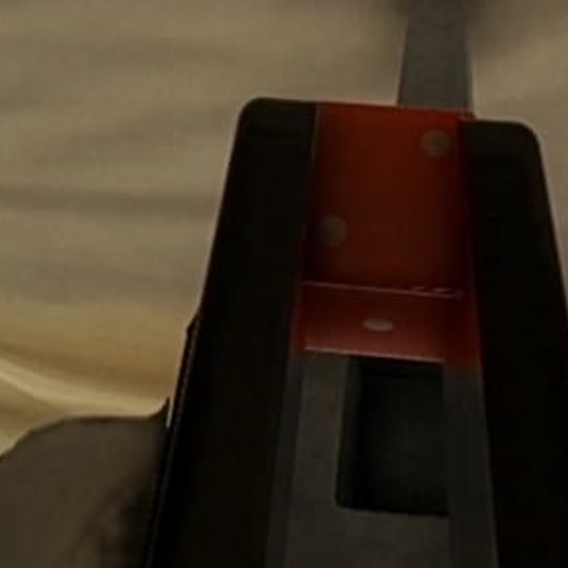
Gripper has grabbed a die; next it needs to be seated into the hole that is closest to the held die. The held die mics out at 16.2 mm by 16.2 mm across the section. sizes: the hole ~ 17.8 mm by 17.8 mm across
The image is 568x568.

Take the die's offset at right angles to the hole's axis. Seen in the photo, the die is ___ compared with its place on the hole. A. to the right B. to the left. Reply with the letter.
A
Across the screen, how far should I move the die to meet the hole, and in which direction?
0.6 mm to the left
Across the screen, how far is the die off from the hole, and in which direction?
0.6 mm to the right
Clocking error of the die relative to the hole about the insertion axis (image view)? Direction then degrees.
CCW 2 deg
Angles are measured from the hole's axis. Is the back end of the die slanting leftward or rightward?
It slants rightward.
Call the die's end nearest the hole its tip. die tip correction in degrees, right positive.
8
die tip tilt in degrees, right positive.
-8
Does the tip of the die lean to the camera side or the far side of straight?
It leans to the far side, by 9°.
